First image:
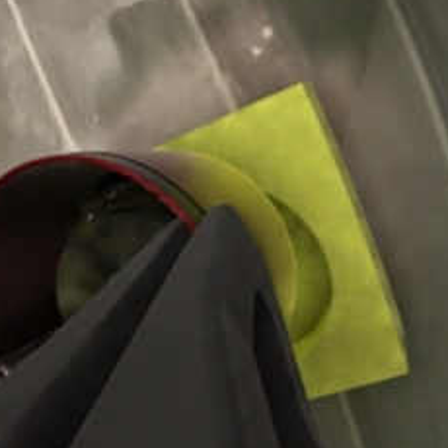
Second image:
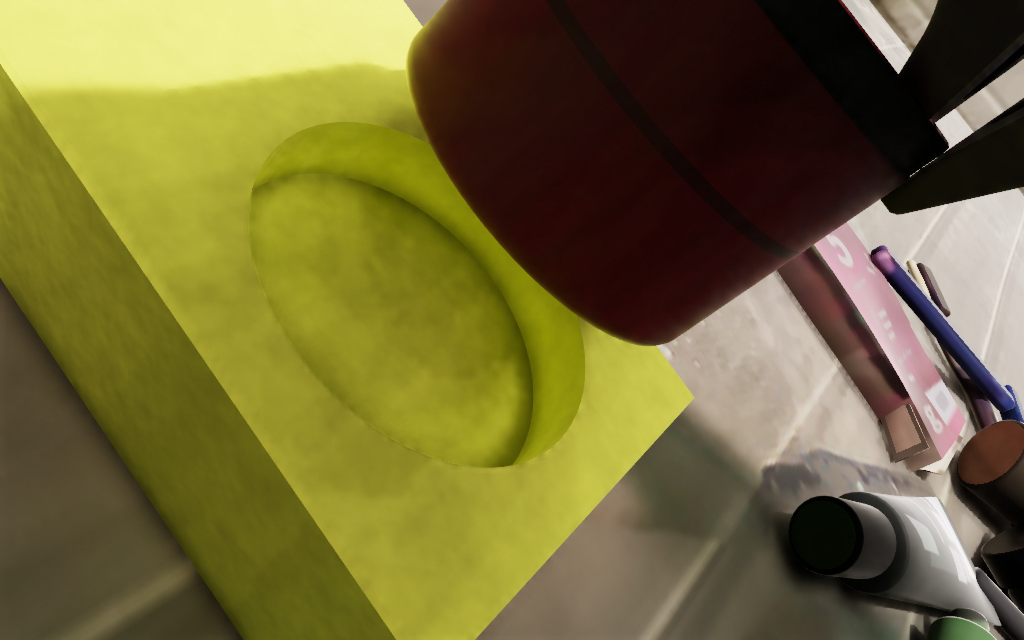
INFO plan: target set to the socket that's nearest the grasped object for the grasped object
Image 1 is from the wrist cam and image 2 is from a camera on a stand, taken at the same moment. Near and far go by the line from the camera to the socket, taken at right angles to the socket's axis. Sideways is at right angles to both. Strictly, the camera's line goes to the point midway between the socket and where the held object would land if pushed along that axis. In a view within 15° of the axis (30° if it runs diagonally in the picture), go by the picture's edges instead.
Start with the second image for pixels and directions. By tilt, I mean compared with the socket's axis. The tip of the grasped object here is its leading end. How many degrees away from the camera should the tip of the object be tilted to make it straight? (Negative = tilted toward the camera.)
9°
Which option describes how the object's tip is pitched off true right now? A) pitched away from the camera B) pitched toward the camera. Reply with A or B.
B
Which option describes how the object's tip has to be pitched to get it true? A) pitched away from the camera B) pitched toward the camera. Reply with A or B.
A
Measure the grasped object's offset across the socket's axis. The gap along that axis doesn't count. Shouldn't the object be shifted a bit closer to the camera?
Yes
